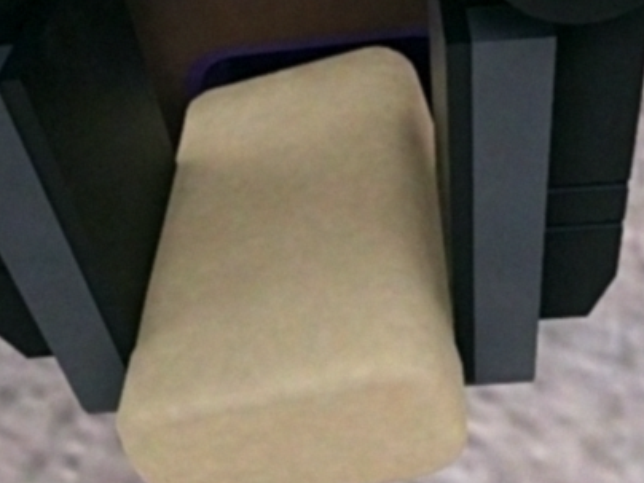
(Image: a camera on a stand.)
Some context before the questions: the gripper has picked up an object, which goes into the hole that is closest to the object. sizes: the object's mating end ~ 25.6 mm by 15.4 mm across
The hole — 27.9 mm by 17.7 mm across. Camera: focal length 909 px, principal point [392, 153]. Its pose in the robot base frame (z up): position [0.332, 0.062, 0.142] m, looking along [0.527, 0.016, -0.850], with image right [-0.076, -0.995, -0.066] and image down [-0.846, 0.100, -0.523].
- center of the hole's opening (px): [333, 112]
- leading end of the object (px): [312, 117]
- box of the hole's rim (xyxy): [200, 36, 459, 179]
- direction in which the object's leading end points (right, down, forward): [-0.03, -0.63, 0.78]

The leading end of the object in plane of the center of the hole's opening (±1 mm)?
yes
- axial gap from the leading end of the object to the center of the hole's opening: 0.8 mm
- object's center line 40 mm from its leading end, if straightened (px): [306, 435]
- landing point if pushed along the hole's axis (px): [312, 112]

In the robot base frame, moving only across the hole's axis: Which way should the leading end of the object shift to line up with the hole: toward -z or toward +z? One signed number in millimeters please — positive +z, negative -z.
-0.3

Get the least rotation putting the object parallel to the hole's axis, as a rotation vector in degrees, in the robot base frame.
[0, -1, 1]

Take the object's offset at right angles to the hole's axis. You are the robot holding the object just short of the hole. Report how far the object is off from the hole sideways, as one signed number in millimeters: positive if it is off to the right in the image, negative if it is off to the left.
-2.4 mm

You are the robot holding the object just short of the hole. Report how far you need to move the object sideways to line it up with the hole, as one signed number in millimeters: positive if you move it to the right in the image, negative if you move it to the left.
+2.4 mm

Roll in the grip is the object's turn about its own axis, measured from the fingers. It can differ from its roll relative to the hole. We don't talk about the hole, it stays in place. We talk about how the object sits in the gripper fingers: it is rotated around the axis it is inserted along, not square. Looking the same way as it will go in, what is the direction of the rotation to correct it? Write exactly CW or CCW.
CW

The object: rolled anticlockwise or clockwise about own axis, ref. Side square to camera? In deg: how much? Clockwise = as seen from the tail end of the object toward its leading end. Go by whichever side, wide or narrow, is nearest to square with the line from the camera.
anticlockwise, 22°

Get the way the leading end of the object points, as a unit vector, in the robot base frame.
[0.94, -0.02, -0.33]

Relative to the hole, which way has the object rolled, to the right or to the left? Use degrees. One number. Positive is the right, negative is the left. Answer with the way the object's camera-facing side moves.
-11

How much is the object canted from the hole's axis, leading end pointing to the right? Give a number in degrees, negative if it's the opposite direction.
+1
